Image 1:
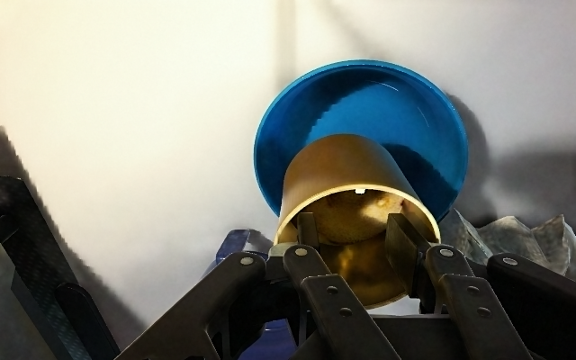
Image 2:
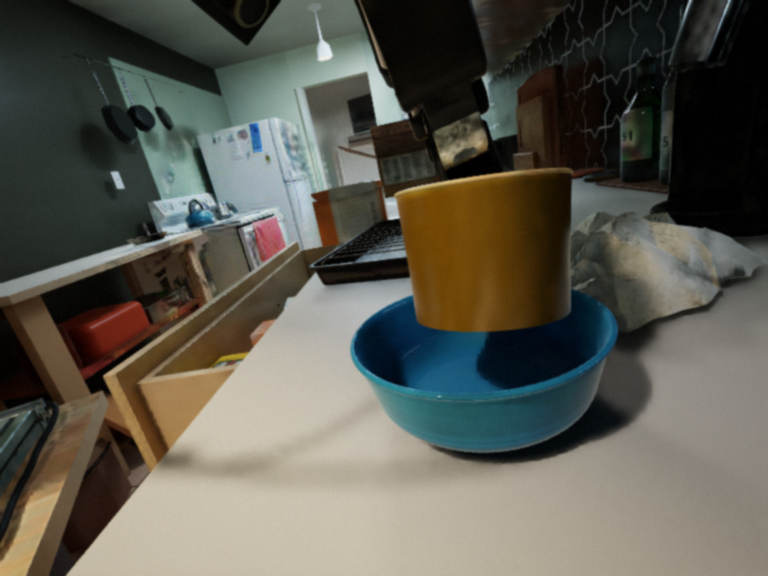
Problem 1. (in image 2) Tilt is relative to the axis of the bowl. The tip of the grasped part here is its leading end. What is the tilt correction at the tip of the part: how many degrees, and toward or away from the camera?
9° away from the camera

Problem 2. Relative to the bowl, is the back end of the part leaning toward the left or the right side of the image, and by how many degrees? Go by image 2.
Toward the right side, 3 degrees

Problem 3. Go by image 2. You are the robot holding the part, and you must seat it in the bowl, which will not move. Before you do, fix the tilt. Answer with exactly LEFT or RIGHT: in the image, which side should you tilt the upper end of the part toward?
LEFT

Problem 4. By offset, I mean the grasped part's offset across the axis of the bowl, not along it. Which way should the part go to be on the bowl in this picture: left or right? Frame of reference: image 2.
left

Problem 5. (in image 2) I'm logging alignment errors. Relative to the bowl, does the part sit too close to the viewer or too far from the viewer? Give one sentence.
It sits too close to the viewer.

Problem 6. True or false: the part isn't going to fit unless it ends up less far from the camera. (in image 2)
False
